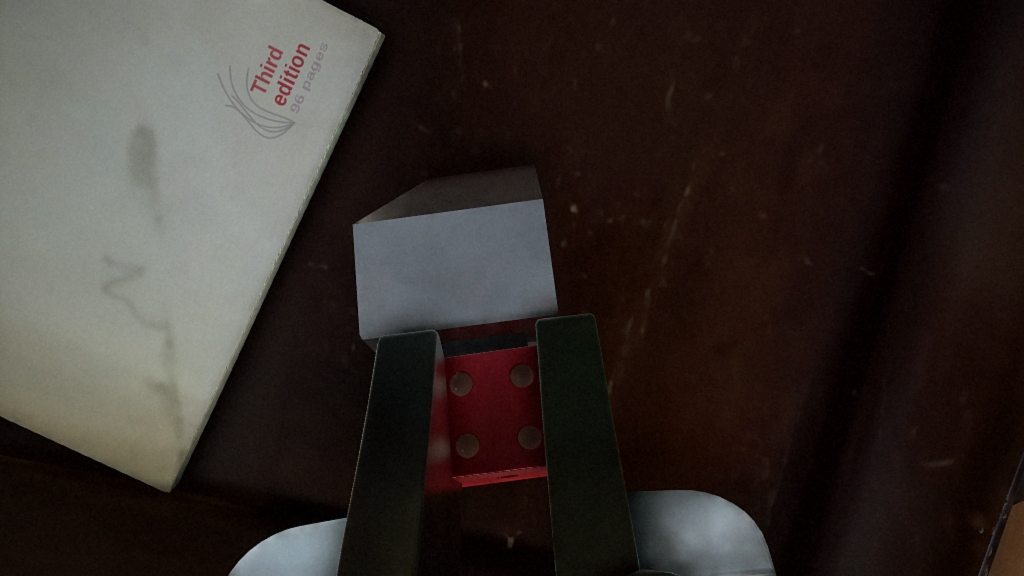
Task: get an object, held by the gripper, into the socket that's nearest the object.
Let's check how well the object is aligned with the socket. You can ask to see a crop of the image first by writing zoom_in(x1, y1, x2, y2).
zoom_in(360, 246, 690, 576)
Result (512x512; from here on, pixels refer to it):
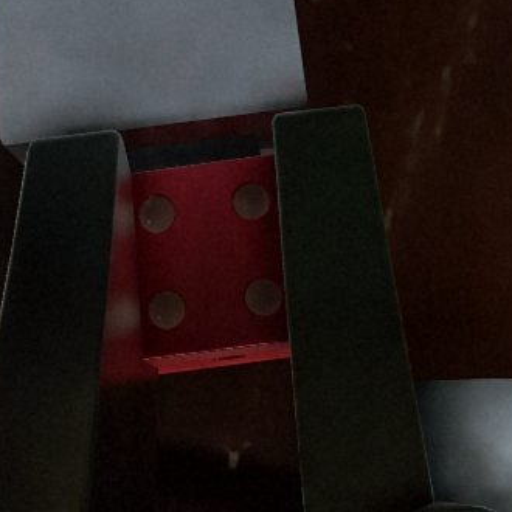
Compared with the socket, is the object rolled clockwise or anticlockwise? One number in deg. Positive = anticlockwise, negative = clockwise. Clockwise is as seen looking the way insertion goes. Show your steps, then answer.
Across its leading end, its midline runs from (121, 193) to (294, 169)
Matched to the socket, that would run from (121, 193) to (294, 170)
So it's rolled about 1° anticlockwise
=> +1
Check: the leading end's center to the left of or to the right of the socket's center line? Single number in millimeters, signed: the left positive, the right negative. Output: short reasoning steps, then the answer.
Leading end at (207, 181), socket at (175, 165)
Gap along the axis ≈ 3.9 mm
Pushed straight in, it lands at (202, 137)
Its miss has a component of 30.6 px to the right
Scale that way ≈ 11.28 px/mm
Offset = 30.6 / 11.28 = 2.7 mm
=> -2.7
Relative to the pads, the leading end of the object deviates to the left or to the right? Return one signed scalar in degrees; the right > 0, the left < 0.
-2
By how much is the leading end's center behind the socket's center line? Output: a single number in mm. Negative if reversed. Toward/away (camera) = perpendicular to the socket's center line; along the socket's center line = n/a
-9.3
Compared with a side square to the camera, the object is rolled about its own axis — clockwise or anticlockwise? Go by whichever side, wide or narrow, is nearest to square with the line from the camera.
anticlockwise
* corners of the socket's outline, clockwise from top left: (73, 157), (255, 133), (265, 173), (104, 194)
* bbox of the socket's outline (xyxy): [73, 133, 265, 194]
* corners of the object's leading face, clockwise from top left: (106, 175), (290, 150), (297, 187), (135, 209)
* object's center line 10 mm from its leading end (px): (221, 299)
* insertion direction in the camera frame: [-0.11, -0.95, 0.30]
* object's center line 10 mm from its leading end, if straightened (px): (220, 299)
